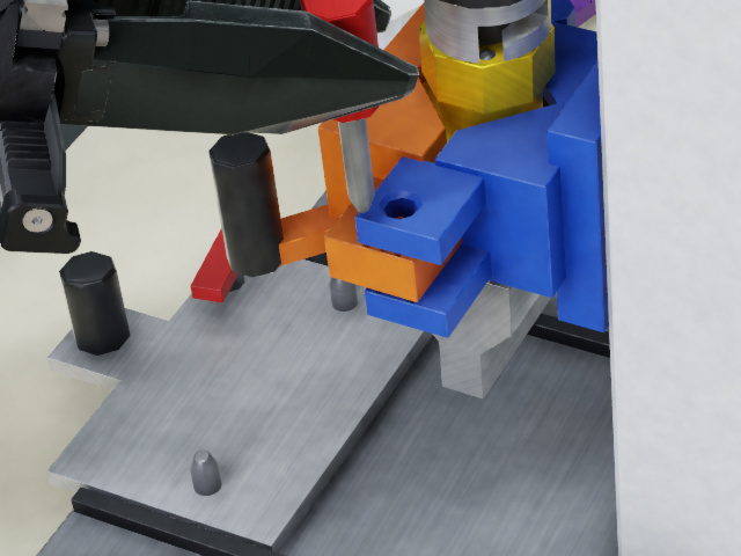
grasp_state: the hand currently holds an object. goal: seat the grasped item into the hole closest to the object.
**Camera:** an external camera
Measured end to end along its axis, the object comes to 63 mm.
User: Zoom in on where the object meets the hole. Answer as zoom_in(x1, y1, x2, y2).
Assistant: zoom_in(280, 90, 470, 280)
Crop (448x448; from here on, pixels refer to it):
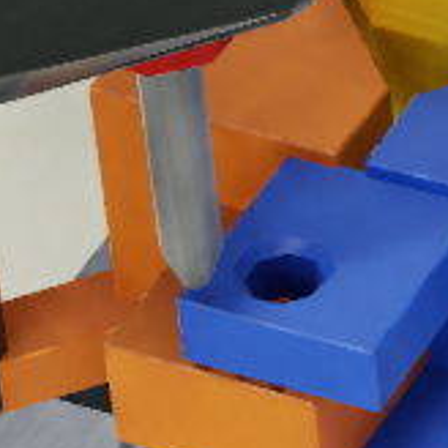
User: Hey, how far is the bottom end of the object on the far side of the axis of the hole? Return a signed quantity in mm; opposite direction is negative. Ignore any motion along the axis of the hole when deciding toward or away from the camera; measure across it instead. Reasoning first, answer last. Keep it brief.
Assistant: Leading end at (196, 281), hole at (283, 270)
Gap along the axis ≈ 1.1 mm
Pushed straight in, it lands at (197, 290)
Its miss has a component of 10.0 px nearer to the camera
Scale that way ≈ 6.48 px/mm
Offset = 10.0 / 6.48 = 1.5 mm
=> -1.5
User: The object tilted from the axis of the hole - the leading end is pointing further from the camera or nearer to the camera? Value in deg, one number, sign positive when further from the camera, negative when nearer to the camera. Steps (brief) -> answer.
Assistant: Leading end at (196, 281)
20 mm back along its center line: (176, 130)
If it were straight, that would be at (176, 123)
The difference has a component of 7.0 px nearer to the camera
At about 6.44 px/mm, that's 7.0 / 6.44 = 1.1 mm
Its tail end leans asin(1.1 / 20) = 3° that way, so its leading end points further from the camera
=> 3
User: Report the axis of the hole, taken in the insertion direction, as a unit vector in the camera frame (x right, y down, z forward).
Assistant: [0.09, 0.75, 0.66]
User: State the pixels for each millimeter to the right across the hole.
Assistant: 10.1
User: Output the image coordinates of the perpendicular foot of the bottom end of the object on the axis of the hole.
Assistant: (282, 261)
